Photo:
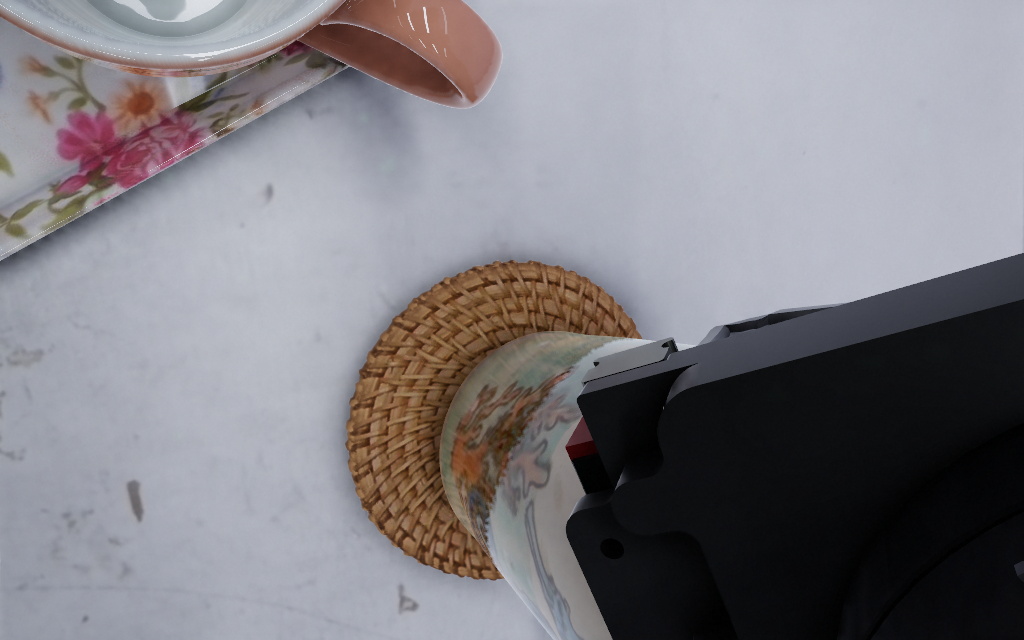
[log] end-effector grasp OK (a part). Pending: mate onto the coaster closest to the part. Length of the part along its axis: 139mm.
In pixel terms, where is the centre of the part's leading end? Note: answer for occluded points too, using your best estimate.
(547, 444)
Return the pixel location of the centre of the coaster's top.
(515, 430)
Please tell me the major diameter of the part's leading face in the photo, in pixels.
231 px
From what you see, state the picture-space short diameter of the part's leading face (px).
201 px
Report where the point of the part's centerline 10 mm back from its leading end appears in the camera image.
(560, 451)
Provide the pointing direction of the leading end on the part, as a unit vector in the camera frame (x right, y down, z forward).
[-0.39, -0.10, 0.91]
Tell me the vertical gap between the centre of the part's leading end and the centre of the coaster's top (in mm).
3.0 mm
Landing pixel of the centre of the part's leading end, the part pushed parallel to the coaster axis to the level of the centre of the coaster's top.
(543, 441)
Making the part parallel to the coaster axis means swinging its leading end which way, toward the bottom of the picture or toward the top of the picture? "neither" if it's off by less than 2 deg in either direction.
up
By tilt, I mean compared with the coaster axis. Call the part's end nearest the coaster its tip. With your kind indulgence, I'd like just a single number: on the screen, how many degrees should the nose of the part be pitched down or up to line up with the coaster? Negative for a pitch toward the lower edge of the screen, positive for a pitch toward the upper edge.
+3.8°
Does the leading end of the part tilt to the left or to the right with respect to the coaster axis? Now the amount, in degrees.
left, 2.2 deg
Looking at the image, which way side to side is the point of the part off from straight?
Left
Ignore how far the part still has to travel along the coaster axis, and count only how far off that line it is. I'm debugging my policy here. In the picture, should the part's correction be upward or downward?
Upward
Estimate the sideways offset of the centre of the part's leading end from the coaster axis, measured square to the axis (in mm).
11.4 mm
